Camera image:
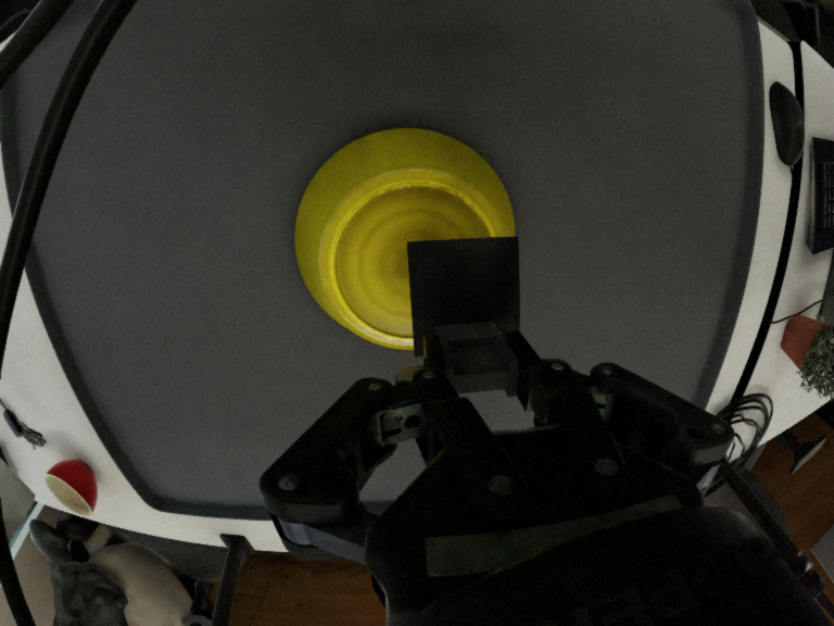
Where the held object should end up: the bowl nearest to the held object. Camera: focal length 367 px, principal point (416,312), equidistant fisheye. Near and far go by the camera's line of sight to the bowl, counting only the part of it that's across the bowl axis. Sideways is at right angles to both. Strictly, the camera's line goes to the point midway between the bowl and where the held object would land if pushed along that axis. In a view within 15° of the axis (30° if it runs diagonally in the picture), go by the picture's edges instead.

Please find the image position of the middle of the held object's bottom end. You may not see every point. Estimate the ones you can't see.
(465,295)
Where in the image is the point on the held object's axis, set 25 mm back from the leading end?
(473,309)
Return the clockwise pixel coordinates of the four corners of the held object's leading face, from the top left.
(406,241), (517,236), (515,343), (414,351)
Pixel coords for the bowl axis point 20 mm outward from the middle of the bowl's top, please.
(419,276)
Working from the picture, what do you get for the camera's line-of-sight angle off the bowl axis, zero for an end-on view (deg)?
19
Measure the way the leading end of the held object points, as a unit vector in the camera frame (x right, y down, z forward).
[-0.03, -0.31, 0.95]
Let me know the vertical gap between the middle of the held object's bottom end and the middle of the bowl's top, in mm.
40.0
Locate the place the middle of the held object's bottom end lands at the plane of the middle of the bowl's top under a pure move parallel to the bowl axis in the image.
(450,271)
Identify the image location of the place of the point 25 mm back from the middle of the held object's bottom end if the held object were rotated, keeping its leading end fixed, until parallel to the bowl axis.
(476,315)
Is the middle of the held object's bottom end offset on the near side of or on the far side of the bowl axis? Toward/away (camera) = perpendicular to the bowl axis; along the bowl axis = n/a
far side
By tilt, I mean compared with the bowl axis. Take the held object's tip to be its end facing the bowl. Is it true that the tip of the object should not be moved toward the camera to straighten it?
No
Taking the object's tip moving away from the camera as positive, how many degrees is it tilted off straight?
8°
